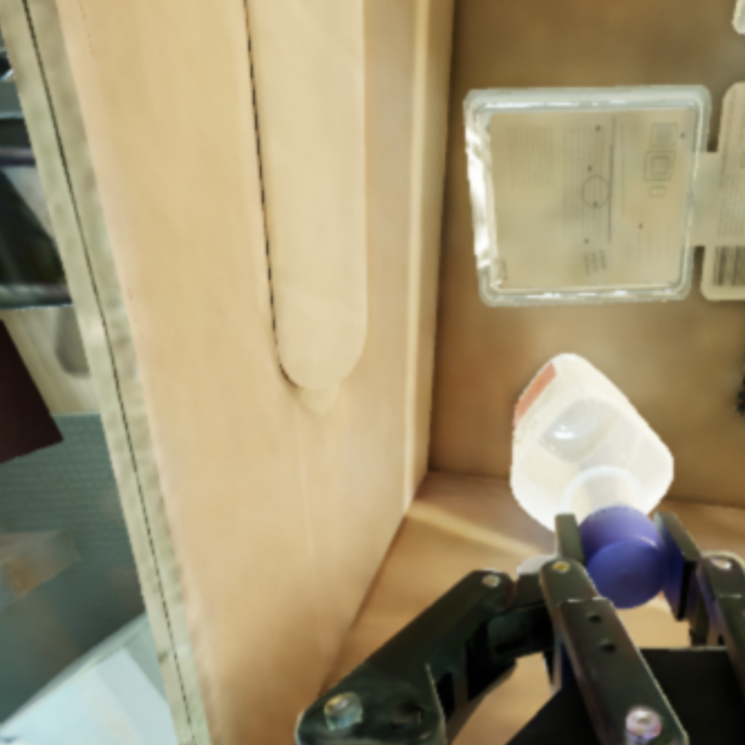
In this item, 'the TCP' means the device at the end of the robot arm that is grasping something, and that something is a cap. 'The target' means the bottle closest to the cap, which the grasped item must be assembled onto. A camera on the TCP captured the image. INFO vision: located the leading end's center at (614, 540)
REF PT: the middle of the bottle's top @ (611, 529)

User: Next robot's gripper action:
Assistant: Shift the cap 3.0 mm toward the viewer. Then slide it straight on.
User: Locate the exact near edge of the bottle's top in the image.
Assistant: (601, 502)
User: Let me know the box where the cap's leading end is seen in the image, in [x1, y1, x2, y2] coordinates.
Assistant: [573, 503, 656, 575]
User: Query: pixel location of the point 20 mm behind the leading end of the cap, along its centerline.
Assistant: (624, 572)
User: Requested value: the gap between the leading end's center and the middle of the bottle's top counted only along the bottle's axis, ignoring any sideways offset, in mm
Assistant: 2.6 mm
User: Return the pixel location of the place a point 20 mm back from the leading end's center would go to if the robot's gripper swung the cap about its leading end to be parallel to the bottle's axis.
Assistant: (625, 572)
